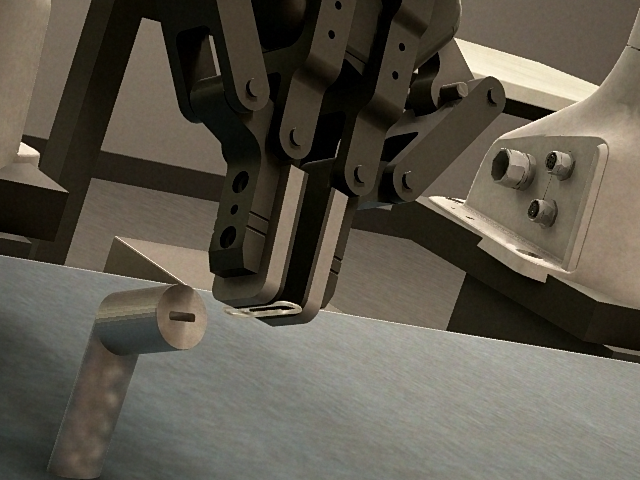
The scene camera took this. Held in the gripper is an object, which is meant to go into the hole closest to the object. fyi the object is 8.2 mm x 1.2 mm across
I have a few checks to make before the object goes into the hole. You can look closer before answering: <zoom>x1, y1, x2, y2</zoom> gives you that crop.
<zoom>150, 230, 320, 400</zoom>
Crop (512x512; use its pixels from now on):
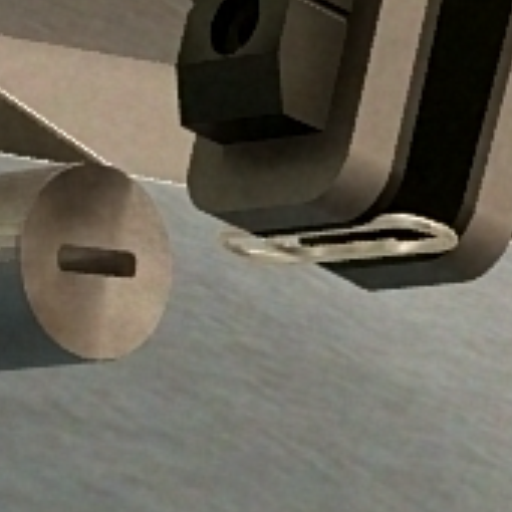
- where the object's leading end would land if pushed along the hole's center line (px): (146, 258)
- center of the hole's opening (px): (97, 261)
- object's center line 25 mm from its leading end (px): (413, 230)
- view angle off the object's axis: 40.6°
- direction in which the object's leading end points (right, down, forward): [-0.69, 0.09, 0.72]
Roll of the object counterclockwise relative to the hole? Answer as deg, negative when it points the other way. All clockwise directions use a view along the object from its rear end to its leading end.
-14.9
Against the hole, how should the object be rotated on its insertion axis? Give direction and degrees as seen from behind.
Anticlockwise 14.9°
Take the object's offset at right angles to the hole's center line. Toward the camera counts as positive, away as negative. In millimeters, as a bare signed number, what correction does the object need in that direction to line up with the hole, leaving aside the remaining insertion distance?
6.0
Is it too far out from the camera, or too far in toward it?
Too far out from the camera, 6.0 mm.
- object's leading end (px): (230, 249)
